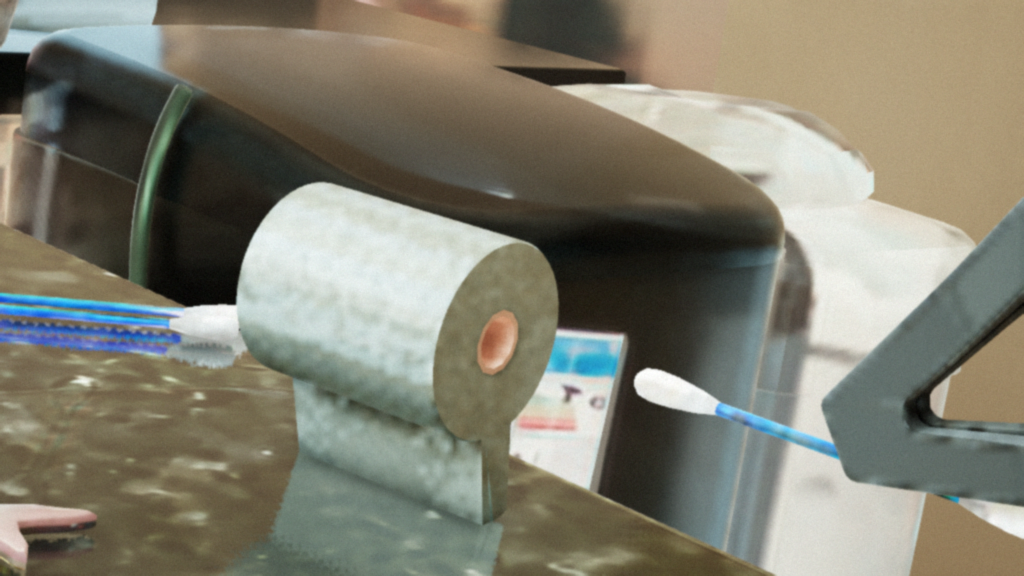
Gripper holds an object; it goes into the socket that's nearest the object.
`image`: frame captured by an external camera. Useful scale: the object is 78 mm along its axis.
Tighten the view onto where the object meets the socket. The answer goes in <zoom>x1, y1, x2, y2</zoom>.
<zoom>390, 176, 790, 576</zoom>
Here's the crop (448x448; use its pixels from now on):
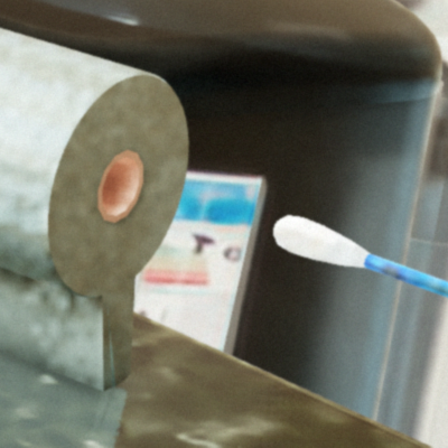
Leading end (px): [276, 227]
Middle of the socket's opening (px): [120, 186]
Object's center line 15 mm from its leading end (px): [359, 257]
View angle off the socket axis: 56.5°
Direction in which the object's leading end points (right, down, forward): [-0.82, -0.29, 0.49]
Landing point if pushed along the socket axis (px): [125, 177]

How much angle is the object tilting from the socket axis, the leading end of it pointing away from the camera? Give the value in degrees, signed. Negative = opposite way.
-4.0

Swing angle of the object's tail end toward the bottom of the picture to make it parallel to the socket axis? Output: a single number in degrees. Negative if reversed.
-1.3

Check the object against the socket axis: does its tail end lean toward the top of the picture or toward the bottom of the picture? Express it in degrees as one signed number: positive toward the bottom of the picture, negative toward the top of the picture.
1.3

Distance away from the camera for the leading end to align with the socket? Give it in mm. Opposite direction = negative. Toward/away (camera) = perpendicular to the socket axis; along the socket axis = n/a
-0.5
